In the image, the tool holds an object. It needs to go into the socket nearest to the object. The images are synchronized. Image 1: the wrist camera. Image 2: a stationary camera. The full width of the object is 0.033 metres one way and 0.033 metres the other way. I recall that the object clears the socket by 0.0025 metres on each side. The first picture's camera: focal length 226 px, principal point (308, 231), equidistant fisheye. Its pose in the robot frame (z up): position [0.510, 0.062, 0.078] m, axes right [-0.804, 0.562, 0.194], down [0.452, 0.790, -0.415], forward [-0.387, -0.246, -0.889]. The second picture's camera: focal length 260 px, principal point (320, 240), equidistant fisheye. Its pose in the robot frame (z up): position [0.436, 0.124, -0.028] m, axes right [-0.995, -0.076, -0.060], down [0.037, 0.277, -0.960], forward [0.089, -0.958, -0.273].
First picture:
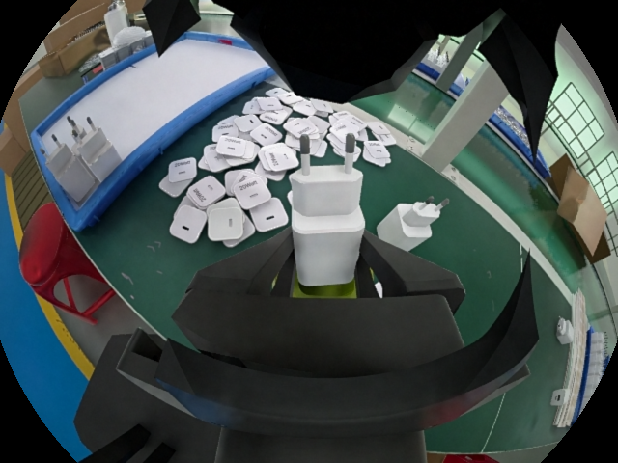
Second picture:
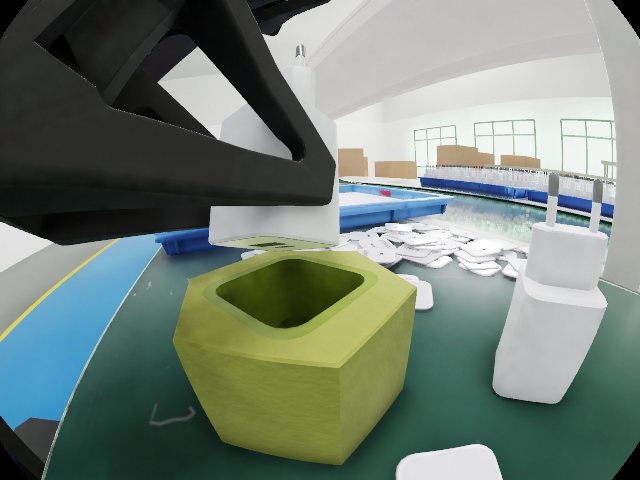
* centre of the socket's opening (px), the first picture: (327, 268)
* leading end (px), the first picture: (324, 262)
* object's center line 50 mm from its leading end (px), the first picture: (326, 196)
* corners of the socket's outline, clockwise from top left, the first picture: (300, 239), (352, 244), (354, 296), (298, 294)
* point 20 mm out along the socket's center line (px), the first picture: (336, 258)
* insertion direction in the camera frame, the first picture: [-0.19, 0.41, 0.89]
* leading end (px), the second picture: (273, 245)
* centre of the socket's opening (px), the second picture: (288, 284)
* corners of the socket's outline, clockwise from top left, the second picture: (207, 289), (290, 256), (372, 276), (285, 335)
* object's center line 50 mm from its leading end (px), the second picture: (280, 109)
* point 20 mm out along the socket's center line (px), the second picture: (282, 221)
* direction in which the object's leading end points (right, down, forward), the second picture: [0.00, 0.99, -0.13]
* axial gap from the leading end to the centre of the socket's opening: 12 mm
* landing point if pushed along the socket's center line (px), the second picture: (277, 280)
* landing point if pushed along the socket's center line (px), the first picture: (319, 267)
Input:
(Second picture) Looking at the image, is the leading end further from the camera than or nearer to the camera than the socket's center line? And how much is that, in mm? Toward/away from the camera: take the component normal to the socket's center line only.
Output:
further, 4 mm
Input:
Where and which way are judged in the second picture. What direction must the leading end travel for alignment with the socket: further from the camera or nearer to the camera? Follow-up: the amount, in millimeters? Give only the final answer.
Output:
nearer, 4 mm
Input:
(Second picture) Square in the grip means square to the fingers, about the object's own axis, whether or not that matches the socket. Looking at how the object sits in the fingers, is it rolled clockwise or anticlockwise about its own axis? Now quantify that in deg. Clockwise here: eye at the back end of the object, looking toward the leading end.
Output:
anticlockwise, 6 degrees
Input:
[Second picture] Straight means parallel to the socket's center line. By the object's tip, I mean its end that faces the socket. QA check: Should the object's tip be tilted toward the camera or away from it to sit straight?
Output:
The tip should be tilted 23° away from the camera.
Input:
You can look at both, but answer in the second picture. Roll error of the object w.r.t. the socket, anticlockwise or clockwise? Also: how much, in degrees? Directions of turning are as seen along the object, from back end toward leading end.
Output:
anticlockwise, 2 degrees
